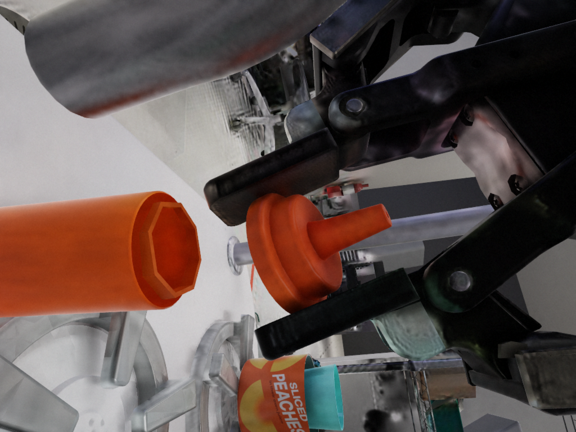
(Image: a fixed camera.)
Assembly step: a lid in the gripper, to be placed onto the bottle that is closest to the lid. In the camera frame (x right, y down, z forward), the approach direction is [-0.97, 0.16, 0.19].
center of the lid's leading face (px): (282, 255)
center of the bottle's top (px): (178, 248)
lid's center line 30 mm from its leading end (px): (380, 209)
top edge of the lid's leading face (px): (259, 200)
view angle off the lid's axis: 64°
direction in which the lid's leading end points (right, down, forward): [-0.82, 0.43, 0.38]
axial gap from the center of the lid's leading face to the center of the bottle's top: 30.9 mm
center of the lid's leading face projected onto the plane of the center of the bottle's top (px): (183, 269)
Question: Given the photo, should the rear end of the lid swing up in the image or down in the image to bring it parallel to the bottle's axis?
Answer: down
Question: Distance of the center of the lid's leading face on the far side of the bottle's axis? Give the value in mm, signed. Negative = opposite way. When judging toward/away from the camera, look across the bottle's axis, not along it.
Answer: +1.0
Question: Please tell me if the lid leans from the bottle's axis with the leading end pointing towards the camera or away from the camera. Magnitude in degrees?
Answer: away, 14°
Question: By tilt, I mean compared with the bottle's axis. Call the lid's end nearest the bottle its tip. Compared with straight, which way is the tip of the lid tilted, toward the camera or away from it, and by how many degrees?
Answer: Away from the camera, 14°
